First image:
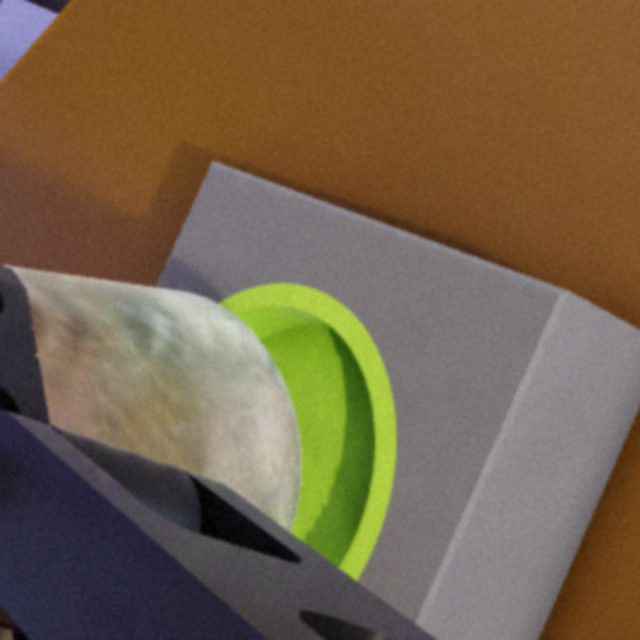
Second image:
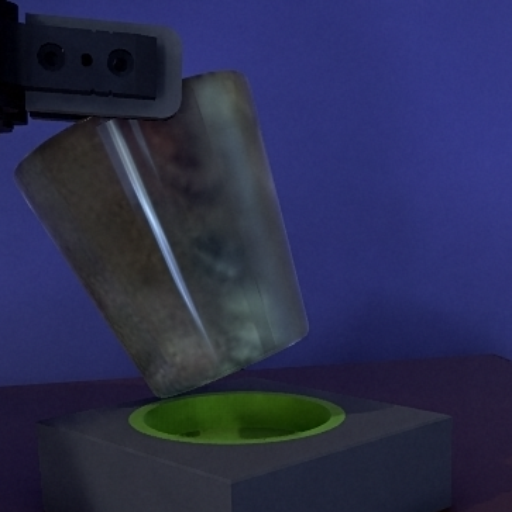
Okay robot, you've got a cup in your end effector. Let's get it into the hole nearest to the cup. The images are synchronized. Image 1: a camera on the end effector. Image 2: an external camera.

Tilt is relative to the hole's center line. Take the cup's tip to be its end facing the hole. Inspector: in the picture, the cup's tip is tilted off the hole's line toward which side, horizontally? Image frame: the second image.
Right
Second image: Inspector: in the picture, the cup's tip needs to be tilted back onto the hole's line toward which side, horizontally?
Left
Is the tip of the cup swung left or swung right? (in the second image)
It's swung right.
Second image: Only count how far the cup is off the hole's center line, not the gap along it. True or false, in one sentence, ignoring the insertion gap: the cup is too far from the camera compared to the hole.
False, it is not too far from the camera.
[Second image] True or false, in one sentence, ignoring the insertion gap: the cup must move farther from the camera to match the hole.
True, it must move farther from the camera.
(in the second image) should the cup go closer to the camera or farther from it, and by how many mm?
farther from the camera, 1.2 mm
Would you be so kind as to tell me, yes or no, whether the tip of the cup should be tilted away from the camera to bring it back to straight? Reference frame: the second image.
Yes
